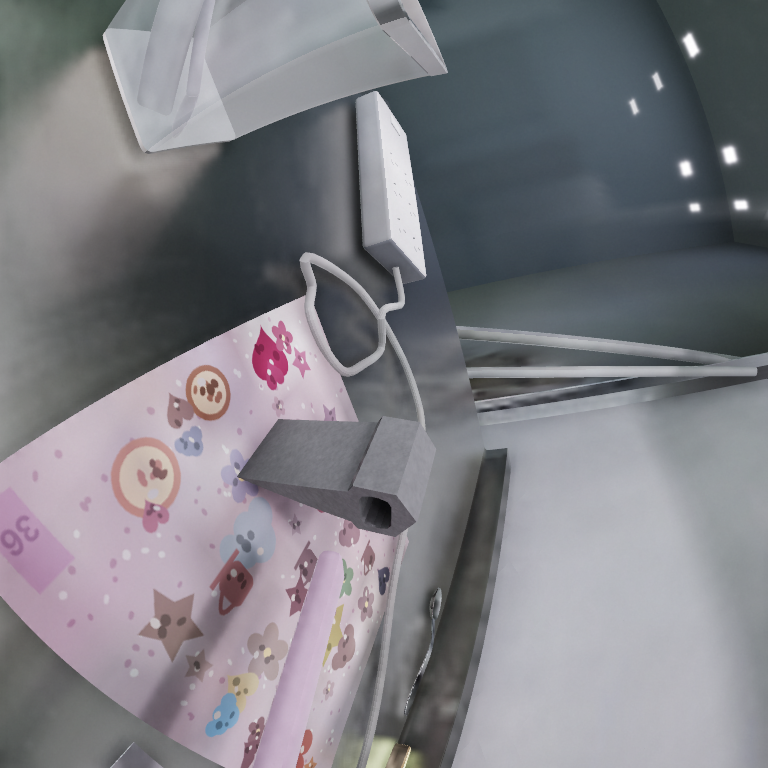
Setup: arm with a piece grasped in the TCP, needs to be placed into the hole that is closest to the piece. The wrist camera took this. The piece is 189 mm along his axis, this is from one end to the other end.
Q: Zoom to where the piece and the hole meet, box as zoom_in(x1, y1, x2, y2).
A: zoom_in(160, 440, 460, 740)
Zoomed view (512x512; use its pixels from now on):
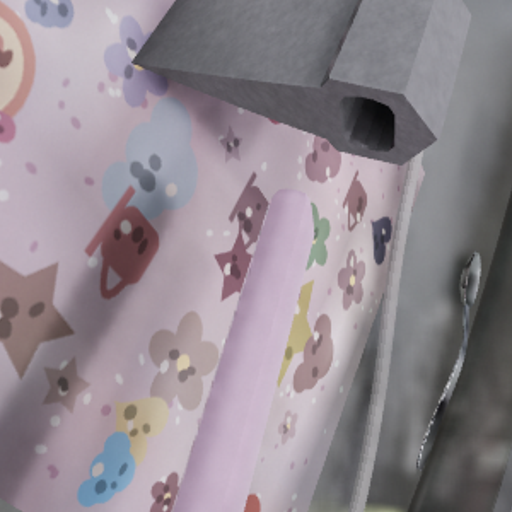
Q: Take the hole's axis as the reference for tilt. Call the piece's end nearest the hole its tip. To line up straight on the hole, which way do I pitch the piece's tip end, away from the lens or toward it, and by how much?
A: Toward the lens, 9°
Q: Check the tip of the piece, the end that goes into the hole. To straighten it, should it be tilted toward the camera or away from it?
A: Toward the camera
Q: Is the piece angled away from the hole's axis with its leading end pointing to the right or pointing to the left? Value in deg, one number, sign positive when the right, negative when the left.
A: -5
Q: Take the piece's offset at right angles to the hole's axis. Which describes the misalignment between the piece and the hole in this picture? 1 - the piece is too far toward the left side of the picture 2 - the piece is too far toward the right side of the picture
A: 1
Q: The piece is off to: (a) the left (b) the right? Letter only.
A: a
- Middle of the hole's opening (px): [367, 125]
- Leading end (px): [296, 206]
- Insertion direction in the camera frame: [0.27, -0.56, 0.79]
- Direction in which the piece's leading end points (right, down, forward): [0.14, -0.46, 0.88]
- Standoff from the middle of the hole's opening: 23.7 mm
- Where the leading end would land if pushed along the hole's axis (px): [334, 114]
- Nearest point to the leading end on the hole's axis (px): [332, 219]
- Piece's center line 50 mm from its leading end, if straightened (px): [194, 443]
